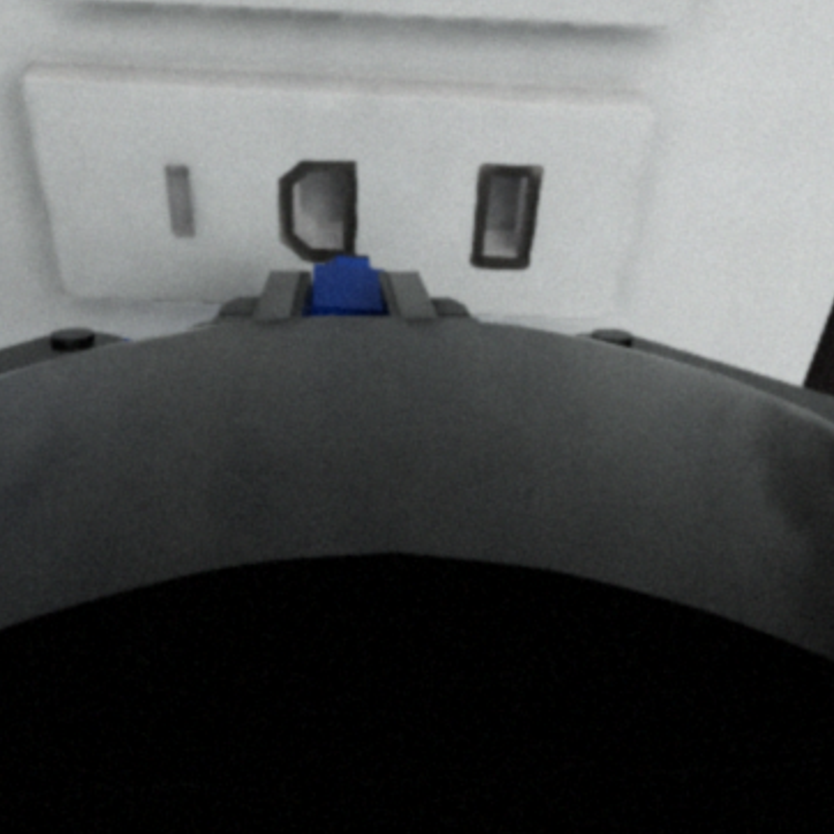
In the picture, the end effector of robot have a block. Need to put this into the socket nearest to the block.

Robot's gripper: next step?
Tilt the block's tail end 3° left and 11° away from the camera, pivoting on its leading end. Shift the block 6.9 mm left and 3.6 mm towards the camera. Then slide it straight in.
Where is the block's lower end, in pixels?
x=343, y=294
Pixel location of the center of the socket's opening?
x=318, y=212
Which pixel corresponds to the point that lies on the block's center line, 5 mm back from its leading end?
x=343, y=306
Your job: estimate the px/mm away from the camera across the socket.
4.3
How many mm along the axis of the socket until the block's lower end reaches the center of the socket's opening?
21.0 mm
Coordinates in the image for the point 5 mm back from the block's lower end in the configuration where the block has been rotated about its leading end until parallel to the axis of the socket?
x=341, y=311
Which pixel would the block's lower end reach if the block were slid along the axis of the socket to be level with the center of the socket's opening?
x=350, y=232
